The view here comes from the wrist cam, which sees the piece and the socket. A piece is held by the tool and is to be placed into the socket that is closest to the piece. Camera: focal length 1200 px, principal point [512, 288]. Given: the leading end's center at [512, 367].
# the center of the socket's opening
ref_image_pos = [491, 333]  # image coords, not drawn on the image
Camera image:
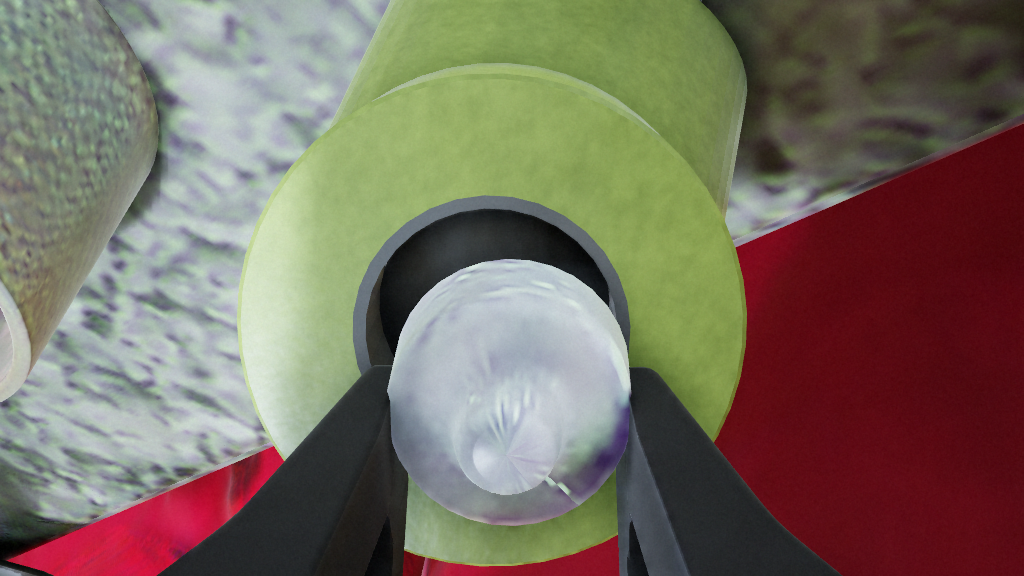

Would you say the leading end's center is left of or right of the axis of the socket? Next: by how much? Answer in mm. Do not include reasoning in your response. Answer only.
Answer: right, 2 mm
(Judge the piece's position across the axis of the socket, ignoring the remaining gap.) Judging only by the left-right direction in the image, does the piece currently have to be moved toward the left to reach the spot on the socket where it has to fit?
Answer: Yes
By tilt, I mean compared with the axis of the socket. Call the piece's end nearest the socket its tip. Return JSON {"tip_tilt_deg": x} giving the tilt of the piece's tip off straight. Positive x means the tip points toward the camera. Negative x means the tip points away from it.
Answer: {"tip_tilt_deg": 3.1}
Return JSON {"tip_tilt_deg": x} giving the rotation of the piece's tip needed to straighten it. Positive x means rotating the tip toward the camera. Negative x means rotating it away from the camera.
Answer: {"tip_tilt_deg": -3.1}
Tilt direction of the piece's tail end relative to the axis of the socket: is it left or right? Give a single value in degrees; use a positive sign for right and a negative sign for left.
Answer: -0.4
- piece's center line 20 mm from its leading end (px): [506, 450]
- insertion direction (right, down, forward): [0.01, -0.23, 0.97]
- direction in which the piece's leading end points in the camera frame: [0.02, -0.28, 0.96]
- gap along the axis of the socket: 12 mm
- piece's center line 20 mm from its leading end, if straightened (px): [509, 438]
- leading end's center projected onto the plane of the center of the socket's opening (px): [513, 334]
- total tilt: 3.2°
